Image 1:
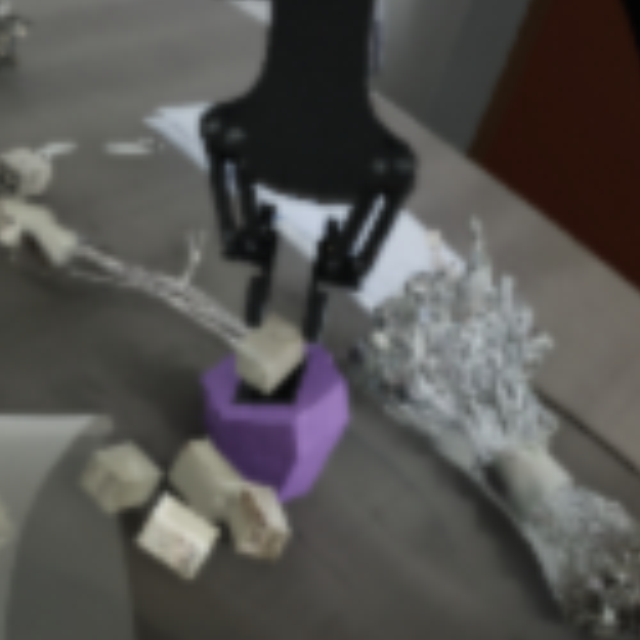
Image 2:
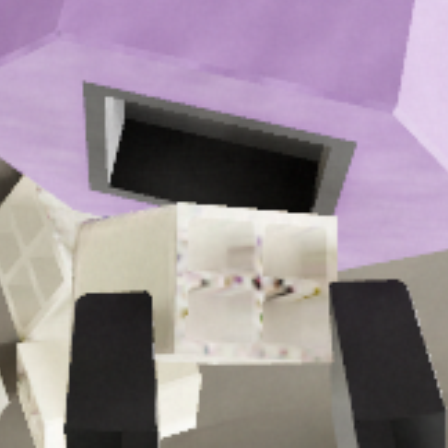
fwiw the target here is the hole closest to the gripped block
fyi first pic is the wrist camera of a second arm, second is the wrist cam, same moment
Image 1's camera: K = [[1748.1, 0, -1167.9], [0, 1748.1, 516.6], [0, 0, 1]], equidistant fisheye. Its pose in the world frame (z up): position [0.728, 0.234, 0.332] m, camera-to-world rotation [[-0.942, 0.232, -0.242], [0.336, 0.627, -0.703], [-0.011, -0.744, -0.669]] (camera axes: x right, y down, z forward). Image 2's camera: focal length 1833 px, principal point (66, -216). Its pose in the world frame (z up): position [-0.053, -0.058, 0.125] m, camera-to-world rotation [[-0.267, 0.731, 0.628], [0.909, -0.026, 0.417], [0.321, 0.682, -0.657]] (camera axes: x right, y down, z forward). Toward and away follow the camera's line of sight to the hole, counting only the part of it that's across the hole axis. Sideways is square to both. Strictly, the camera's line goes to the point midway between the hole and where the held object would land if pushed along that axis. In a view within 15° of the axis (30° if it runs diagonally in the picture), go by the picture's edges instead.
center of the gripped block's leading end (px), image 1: (269, 365)
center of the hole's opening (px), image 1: (271, 379)
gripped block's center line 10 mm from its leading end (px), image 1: (269, 347)
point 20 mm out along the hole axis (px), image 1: (264, 334)
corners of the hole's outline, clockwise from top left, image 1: (253, 357), (304, 358), (289, 402), (237, 400)
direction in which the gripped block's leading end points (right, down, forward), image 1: [0.55, 0.63, 0.55]
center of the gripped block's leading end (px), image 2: (200, 218)
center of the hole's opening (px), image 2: (211, 168)
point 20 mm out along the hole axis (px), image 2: (170, 361)
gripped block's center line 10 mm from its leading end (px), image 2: (198, 321)
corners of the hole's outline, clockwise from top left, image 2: (105, 96), (331, 147), (306, 232), (108, 186)
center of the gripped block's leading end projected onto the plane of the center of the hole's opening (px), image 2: (211, 166)
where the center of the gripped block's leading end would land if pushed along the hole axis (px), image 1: (271, 378)
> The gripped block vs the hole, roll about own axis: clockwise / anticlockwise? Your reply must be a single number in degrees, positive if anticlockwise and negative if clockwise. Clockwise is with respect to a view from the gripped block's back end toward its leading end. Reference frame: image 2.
-27
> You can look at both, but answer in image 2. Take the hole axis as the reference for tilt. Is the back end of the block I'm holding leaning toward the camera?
No.
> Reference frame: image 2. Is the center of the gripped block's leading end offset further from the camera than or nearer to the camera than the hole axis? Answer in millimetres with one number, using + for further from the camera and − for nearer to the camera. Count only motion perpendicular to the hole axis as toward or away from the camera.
-0.5
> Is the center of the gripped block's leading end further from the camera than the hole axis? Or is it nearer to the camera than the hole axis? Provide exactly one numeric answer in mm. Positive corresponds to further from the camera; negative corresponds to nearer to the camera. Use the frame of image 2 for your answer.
-0.5
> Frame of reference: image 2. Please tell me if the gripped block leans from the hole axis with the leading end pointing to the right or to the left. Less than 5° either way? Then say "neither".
left
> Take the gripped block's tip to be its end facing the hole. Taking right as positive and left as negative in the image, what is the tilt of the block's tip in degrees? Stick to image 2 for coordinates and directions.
-11°
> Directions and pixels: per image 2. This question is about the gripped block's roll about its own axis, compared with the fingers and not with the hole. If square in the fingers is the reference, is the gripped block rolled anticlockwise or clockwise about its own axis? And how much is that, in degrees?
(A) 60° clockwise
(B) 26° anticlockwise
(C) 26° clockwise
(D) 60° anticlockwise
C
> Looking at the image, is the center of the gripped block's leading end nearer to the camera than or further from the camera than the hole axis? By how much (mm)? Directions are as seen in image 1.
further, 0.5 mm
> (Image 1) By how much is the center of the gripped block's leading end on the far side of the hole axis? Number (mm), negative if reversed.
0.5
